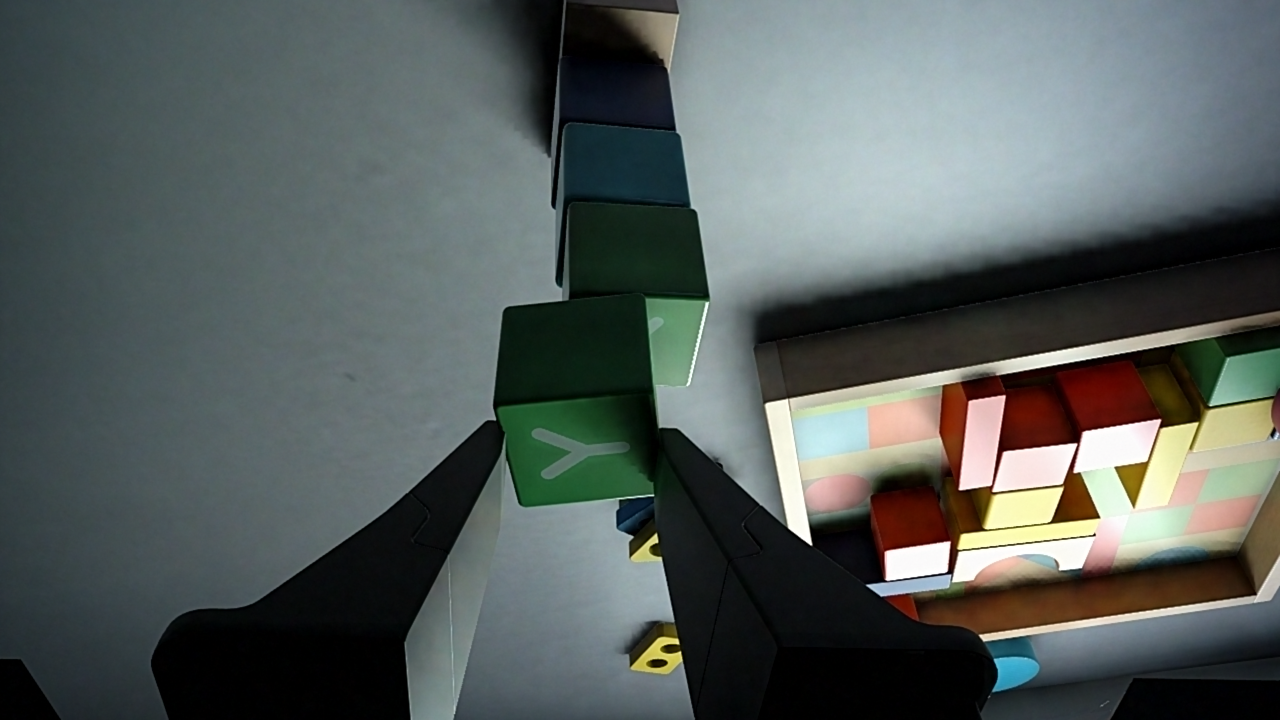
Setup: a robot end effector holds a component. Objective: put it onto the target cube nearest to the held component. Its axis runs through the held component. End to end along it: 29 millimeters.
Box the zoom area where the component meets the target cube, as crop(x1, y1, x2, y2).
crop(440, 180, 840, 580)
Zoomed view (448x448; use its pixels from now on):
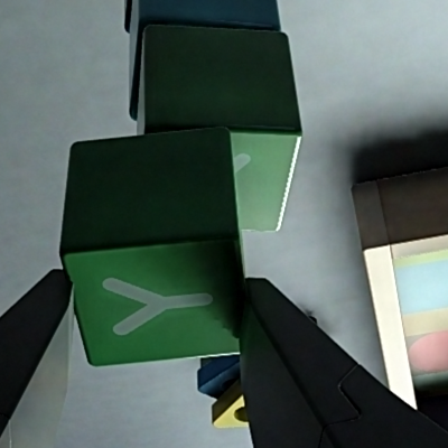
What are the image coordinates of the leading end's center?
(159, 193)
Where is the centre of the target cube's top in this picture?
(217, 183)
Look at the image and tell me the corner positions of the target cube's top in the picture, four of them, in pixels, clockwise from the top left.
(144, 124), (305, 131), (281, 235), (135, 230)
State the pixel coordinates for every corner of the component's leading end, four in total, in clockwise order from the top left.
(68, 139), (230, 123), (242, 242), (95, 256)
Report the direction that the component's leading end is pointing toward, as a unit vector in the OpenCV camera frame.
[-0.05, -0.65, 0.76]
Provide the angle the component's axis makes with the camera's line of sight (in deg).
40.0
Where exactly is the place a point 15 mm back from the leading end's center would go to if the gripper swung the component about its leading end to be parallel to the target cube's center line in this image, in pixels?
(160, 255)
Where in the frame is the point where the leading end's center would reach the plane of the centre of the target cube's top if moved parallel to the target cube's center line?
(159, 183)
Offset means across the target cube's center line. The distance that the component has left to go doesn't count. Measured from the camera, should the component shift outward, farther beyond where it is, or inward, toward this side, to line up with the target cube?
Outward
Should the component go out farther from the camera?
Yes
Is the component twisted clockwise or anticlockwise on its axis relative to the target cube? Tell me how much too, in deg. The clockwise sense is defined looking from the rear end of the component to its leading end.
11.2° anticlockwise
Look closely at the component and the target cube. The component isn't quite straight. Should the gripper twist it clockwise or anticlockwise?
clockwise
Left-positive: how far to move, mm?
-10.9 mm
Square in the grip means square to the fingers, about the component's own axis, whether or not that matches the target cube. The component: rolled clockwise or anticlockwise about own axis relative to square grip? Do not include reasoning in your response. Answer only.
Anticlockwise
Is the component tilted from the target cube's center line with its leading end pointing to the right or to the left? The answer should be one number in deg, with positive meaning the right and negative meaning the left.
0.4
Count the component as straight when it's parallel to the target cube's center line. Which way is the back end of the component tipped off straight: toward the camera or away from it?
The back end is tipped toward the camera.
